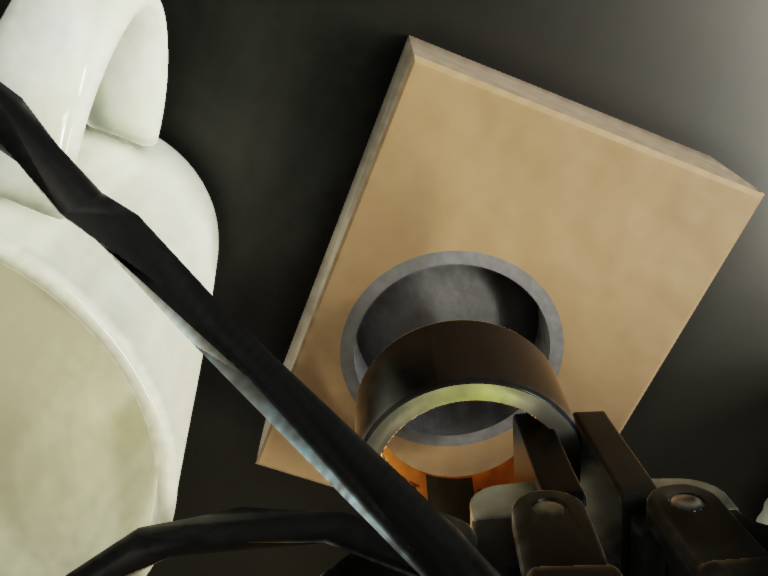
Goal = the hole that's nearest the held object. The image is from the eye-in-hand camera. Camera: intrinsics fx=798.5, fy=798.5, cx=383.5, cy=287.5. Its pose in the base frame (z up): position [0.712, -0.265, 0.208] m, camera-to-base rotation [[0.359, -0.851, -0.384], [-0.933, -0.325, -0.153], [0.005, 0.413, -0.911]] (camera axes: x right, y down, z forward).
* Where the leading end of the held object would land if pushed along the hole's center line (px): (450, 368)
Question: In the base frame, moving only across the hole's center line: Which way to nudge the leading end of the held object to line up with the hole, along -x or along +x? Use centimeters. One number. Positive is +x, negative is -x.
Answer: +0.36
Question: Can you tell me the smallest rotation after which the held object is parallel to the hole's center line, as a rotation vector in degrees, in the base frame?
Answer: [0, 1, 0]
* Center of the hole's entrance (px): (451, 354)
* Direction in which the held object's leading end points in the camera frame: [0.00, -0.42, 0.91]
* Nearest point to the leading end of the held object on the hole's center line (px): (458, 395)
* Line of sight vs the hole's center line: 30 degrees
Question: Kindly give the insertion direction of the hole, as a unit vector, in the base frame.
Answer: [0.00, 0.00, -1.00]
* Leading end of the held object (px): (457, 409)
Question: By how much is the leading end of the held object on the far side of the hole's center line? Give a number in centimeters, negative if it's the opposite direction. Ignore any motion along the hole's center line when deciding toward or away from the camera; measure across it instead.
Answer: +0.38
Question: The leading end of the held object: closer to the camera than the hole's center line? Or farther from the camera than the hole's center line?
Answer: Farther
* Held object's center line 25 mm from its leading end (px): (467, 478)
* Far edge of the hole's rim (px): (465, 435)
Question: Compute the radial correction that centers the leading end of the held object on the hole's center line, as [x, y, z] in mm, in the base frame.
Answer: [3.6, 1.3, 0.0]
